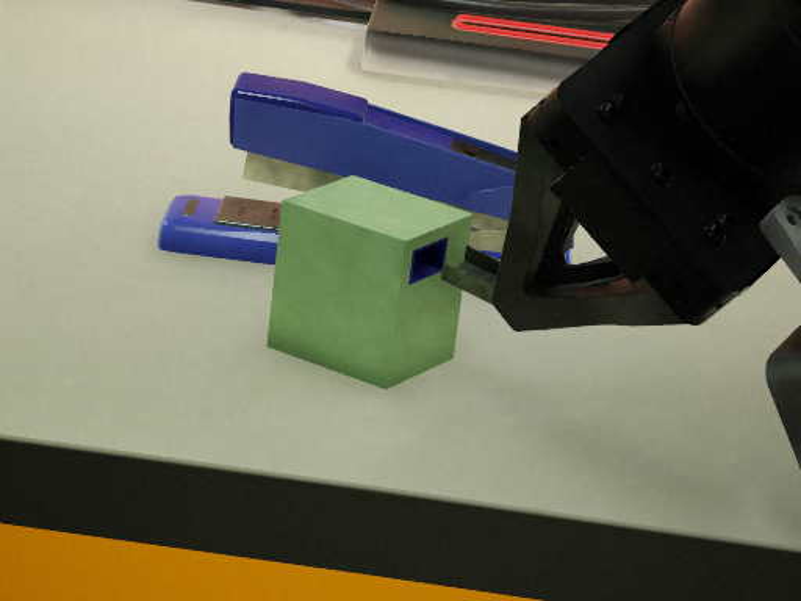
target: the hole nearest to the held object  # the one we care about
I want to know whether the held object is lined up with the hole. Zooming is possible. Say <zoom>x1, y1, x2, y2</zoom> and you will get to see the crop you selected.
<zoom>370, 180, 530, 340</zoom>
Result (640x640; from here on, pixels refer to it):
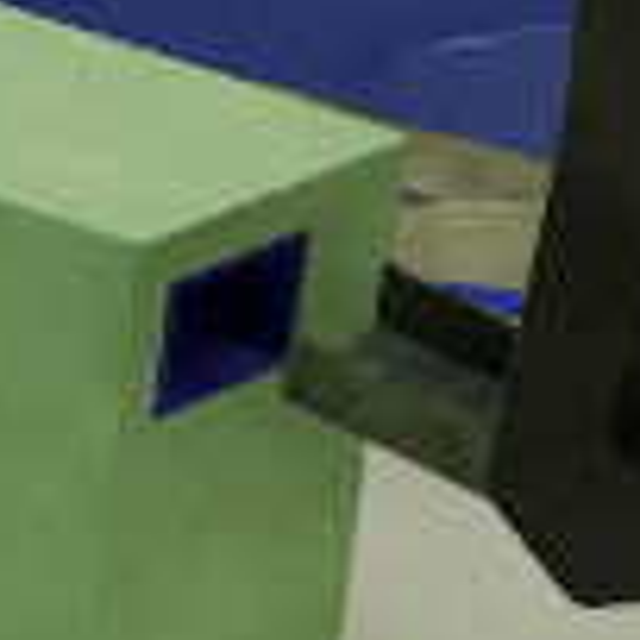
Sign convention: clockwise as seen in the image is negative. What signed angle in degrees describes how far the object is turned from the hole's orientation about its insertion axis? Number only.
13.1
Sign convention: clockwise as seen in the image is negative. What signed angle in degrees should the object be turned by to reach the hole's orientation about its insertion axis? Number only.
-13.1
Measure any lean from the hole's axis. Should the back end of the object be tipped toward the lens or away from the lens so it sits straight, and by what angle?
Toward the lens, 5.4°
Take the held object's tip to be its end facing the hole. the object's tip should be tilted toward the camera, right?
no
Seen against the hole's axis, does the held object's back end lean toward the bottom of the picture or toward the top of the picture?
Down
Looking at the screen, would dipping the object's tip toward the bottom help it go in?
Yes
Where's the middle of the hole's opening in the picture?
(231, 323)
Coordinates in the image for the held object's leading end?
(334, 329)
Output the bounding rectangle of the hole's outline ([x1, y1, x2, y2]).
[163, 240, 298, 408]
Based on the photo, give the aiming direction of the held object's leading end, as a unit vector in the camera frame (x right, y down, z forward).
[-0.82, -0.41, 0.40]
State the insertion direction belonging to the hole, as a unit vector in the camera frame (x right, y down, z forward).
[-0.83, -0.28, 0.49]
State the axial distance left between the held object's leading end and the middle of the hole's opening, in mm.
6.7
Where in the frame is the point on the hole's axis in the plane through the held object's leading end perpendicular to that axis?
(312, 350)
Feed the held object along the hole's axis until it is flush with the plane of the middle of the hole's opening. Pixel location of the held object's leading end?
(253, 302)
